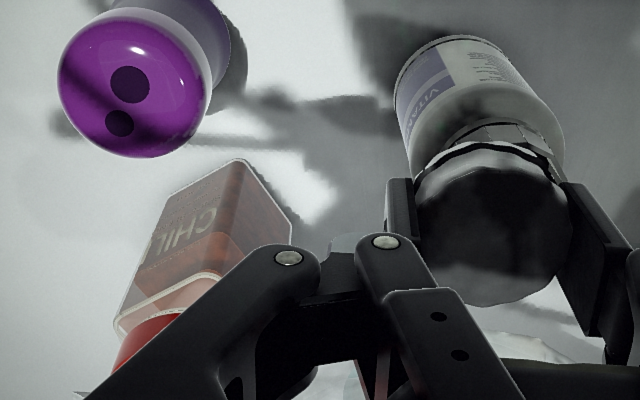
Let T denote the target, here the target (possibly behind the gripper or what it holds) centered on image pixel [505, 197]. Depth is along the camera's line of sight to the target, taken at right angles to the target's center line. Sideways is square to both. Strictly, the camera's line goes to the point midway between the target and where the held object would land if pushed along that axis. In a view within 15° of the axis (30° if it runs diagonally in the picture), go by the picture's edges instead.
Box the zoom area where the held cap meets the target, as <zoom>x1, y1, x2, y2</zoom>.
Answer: <zoom>310, 80, 600, 370</zoom>
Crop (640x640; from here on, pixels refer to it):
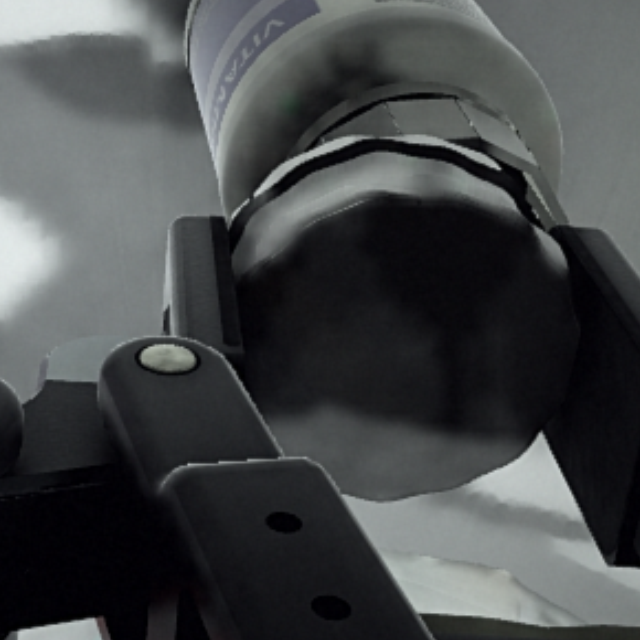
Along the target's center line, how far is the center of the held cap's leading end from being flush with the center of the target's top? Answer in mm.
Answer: 12.1 mm
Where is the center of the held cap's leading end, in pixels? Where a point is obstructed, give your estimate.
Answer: (377, 292)
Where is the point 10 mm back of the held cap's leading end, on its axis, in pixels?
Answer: (391, 333)
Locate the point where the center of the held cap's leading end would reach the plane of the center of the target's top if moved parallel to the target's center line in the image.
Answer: (356, 242)
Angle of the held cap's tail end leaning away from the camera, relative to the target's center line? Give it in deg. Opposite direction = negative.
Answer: -5.2
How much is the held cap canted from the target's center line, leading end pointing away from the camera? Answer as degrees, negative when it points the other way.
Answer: +5.2
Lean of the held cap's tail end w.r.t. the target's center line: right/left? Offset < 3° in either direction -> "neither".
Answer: neither
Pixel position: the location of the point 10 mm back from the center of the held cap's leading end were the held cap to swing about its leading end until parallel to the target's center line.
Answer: (396, 339)
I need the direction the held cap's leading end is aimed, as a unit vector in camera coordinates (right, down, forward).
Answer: [0.06, -0.43, 0.90]
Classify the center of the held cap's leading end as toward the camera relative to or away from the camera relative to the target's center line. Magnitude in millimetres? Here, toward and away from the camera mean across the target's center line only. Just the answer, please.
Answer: 6.5 mm toward
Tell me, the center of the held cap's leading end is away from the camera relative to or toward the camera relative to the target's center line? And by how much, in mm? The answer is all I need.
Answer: 6.5 mm toward
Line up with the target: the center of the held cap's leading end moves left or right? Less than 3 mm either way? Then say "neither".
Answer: right
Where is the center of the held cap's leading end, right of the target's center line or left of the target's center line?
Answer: left
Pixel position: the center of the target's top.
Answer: (431, 259)
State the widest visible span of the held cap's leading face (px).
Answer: 349
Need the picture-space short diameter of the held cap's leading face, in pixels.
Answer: 300
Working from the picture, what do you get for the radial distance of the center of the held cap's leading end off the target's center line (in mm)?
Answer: 9.9
